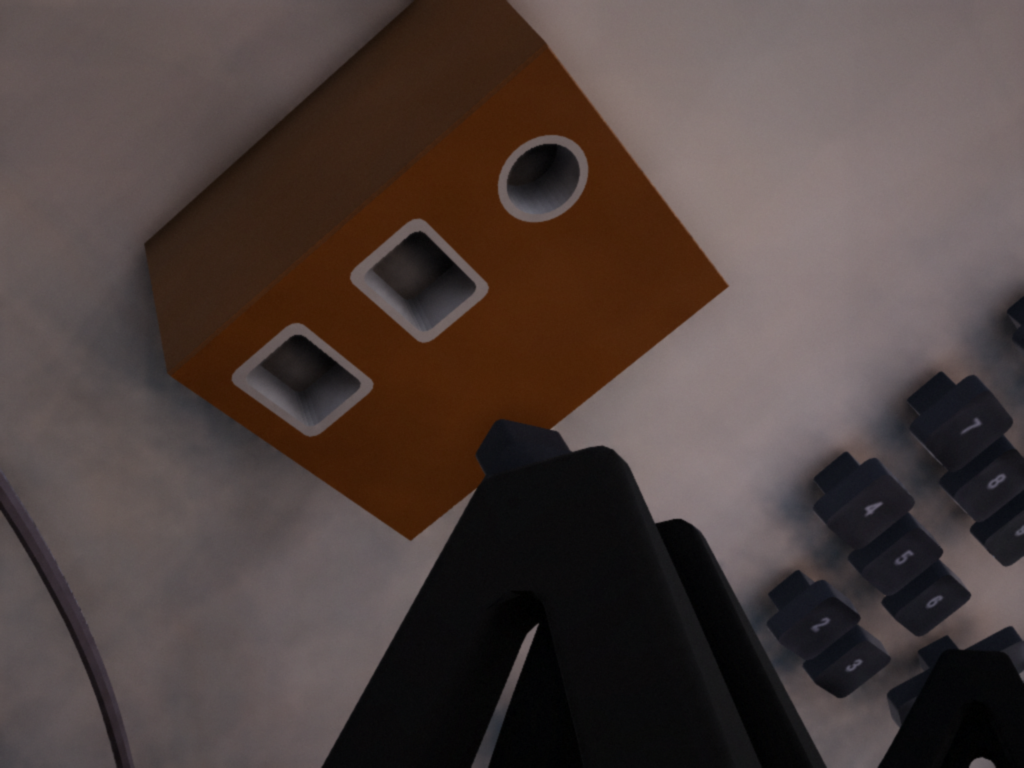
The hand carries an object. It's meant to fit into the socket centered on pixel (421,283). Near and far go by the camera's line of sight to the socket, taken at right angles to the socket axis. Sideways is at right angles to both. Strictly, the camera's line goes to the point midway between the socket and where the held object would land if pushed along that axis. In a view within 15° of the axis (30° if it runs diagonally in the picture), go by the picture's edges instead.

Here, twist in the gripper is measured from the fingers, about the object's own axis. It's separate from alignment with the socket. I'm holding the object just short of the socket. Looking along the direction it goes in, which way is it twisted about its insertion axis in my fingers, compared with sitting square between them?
Counterclockwise
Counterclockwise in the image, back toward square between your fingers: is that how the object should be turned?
No
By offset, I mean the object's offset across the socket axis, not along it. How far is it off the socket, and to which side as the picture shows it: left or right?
1.2 mm to the right
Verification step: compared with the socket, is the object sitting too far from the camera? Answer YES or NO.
YES
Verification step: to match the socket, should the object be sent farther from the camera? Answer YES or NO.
NO
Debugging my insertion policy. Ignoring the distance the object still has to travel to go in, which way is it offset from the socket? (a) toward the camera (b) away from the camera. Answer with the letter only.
b
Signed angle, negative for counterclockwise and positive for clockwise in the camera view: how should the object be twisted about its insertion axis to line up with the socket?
24°
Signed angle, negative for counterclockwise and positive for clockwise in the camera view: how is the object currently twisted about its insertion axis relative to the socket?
-24°
